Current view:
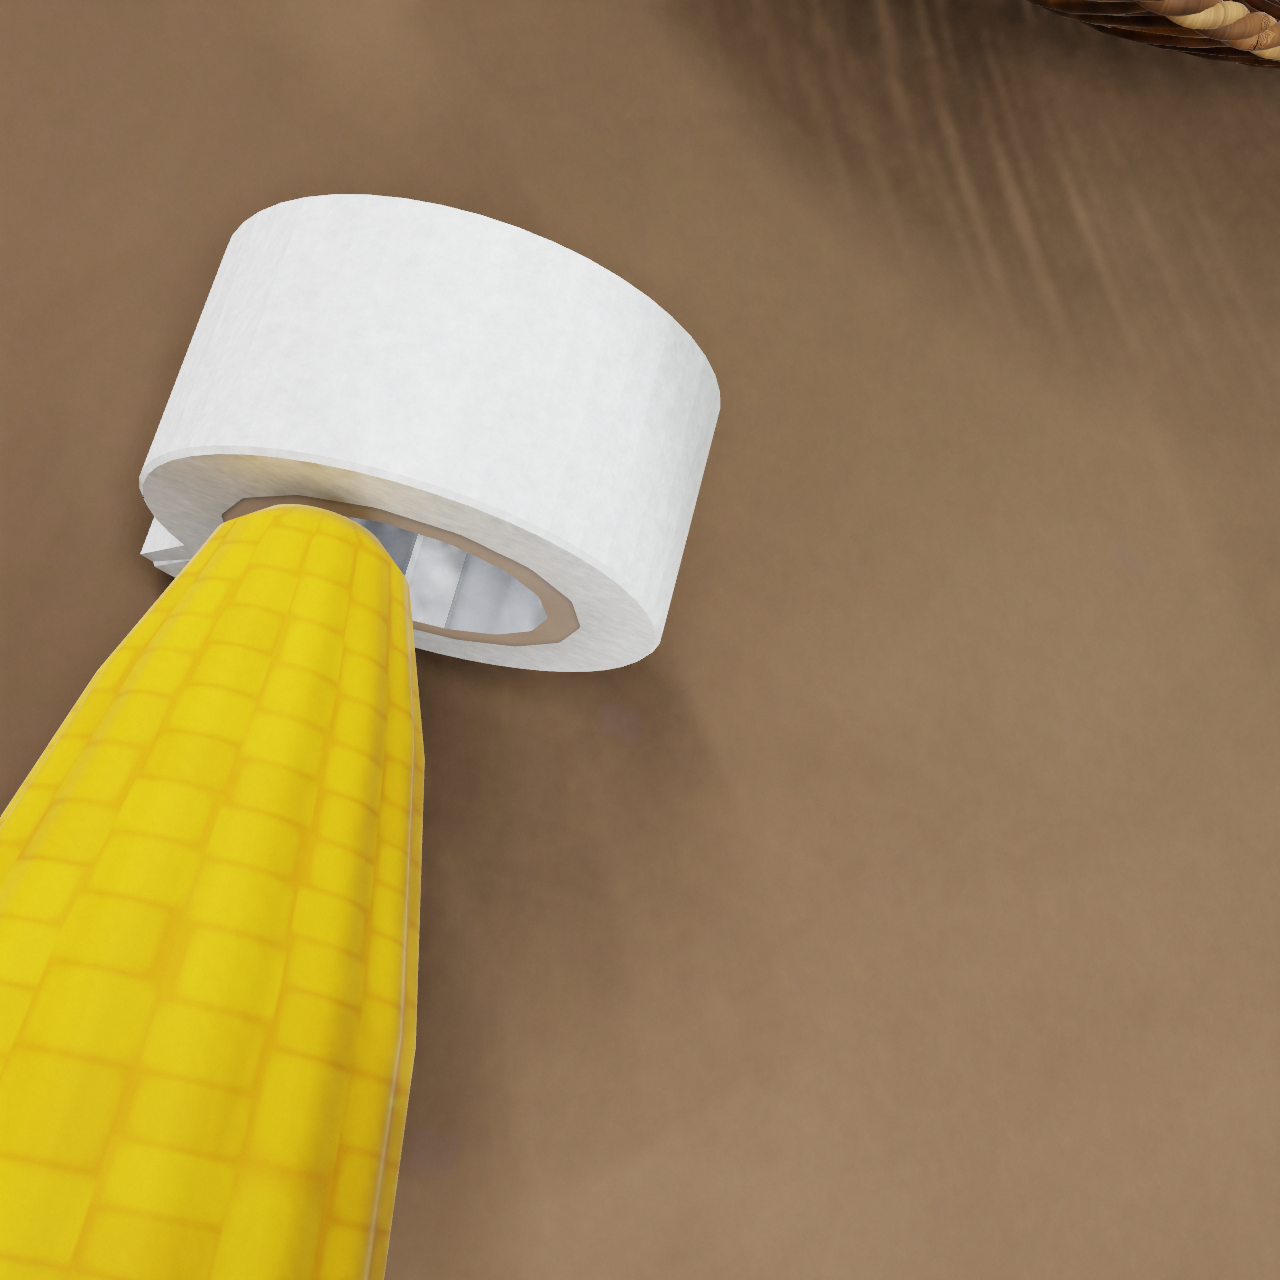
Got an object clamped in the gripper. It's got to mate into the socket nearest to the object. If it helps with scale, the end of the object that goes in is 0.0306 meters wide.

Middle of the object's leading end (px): (323, 530)
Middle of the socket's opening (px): (402, 577)
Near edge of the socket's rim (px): (421, 534)
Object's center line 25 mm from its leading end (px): (247, 773)
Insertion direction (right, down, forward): [0.24, -0.93, 0.29]
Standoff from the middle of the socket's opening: 3 mm
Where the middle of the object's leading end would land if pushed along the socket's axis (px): (331, 506)
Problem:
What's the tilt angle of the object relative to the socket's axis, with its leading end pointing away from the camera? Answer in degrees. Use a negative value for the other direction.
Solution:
7
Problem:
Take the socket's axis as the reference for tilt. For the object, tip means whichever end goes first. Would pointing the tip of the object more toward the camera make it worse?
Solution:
No
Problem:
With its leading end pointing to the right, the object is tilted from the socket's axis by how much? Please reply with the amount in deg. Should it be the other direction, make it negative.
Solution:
-1
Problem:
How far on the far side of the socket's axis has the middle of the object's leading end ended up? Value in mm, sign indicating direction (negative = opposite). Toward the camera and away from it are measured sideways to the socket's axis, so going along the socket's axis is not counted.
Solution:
-15
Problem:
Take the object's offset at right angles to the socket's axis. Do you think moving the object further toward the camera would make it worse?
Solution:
Yes
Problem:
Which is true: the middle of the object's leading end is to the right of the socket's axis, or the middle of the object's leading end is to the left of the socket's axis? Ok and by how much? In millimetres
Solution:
Left, 9 mm
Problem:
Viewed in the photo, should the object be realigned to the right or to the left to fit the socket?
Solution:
Right
